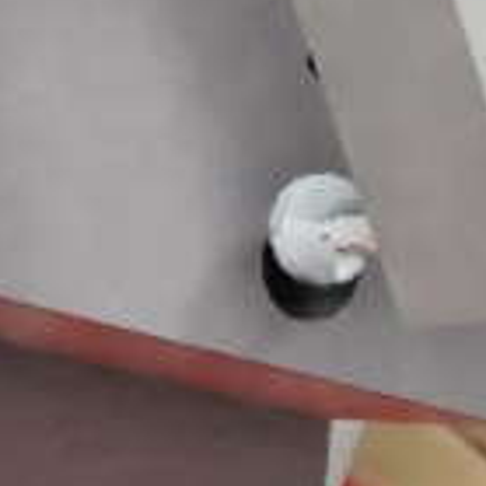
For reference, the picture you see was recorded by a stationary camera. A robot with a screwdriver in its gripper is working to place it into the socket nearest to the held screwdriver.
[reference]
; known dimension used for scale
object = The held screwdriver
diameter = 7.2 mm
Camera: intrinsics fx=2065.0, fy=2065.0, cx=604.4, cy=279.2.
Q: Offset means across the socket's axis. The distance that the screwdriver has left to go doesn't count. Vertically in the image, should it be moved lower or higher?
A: Lower
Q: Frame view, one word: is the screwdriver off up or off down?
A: up
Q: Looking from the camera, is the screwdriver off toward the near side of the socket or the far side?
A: Near side
